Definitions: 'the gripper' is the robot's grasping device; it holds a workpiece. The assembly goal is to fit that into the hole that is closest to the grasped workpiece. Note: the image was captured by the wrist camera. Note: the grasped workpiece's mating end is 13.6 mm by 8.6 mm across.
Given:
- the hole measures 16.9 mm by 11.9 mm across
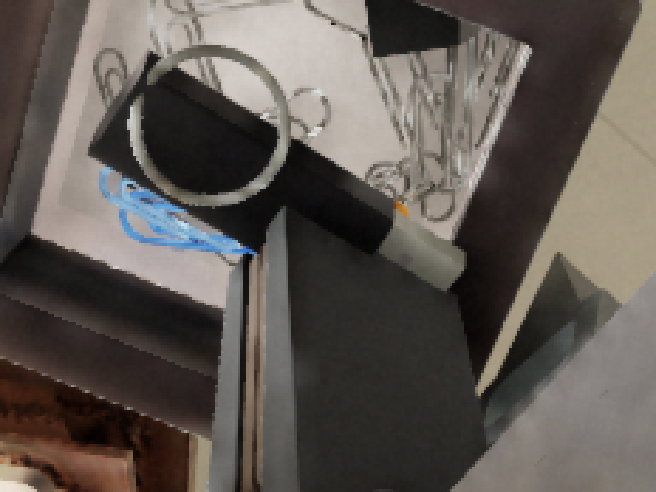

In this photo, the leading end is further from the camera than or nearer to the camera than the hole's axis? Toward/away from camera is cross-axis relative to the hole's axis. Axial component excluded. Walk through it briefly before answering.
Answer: Leading end at [437, 292], hole at [529, 374]
Gap along the axis ≈ 17.4 mm
Pushed straight in, it lands at [536, 379]
Its miss has a component of 8.8 px nearer to the camera
Scale that way ≈ 2.01 px/mm
Offset = 8.8 / 2.01 = 4.4 mm
Answer: Nearer
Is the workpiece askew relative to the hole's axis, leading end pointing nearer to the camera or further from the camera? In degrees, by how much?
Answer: 8 deg further
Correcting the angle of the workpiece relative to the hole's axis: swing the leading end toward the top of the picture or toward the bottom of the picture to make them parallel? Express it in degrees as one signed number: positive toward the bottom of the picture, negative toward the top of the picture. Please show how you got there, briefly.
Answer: Leading end at [437, 292]
30 mm back along its center line: [238, 173]
If it were straight, that would be at [259, 136]
The difference has a component of 41.8 px toward the bottom of the picture
At about 8.11 px/mm, that's 41.8 / 8.11 = 5.2 mm
Its tail end leans asin(5.2 / 30) = 10° that way, so its leading end points toward the top of the picture
Answer: 10
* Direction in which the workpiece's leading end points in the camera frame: [0.83, 0.47, 0.30]
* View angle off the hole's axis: 75 deg
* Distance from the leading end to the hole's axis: 4.4 mm
